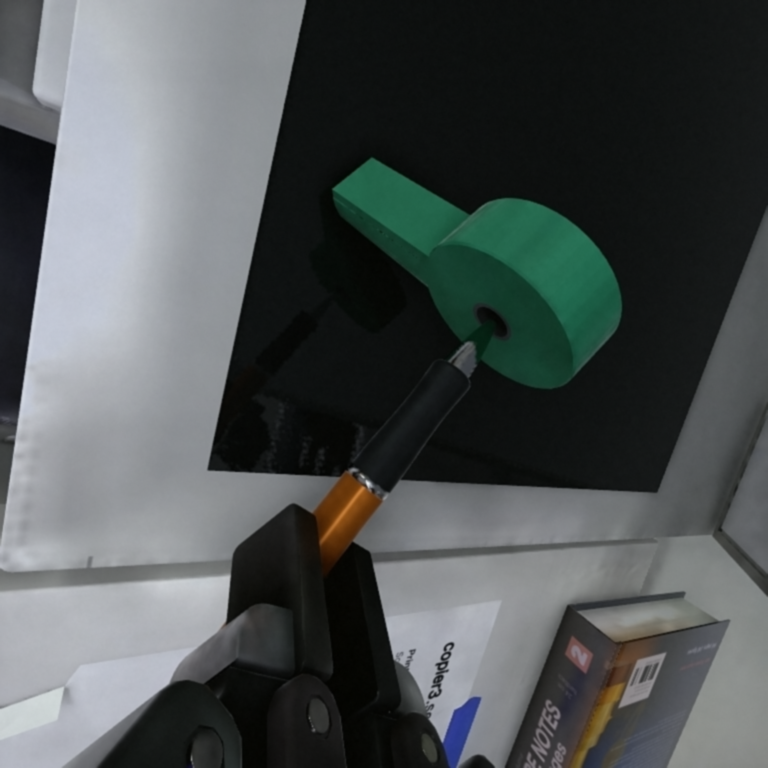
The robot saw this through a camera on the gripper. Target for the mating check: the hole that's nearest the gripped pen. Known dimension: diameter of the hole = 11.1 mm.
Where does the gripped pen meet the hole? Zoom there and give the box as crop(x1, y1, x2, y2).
crop(380, 280, 540, 440)
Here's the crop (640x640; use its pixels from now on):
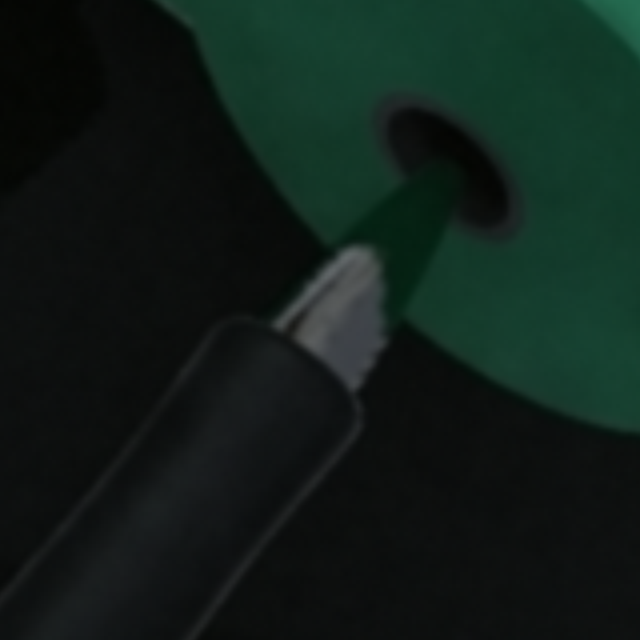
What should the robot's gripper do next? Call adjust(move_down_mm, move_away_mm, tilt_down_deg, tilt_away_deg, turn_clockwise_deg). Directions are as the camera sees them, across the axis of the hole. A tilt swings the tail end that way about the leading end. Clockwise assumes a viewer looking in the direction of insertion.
adjust(-0.3, 5.0, -7, -2, 0)
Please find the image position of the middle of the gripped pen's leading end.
(451, 169)
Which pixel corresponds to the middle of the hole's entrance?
(446, 168)
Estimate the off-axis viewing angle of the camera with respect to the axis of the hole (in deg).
63
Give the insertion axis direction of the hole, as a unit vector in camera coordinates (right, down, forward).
[0.71, -0.68, 0.19]
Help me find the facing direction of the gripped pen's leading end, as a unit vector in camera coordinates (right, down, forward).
[0.62, -0.76, 0.17]
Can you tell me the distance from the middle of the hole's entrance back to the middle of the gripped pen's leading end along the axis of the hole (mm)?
2.4
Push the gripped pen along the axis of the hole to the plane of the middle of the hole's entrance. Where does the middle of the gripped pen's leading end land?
(474, 147)
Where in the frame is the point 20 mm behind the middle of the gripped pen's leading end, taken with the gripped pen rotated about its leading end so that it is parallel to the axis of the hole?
(250, 365)
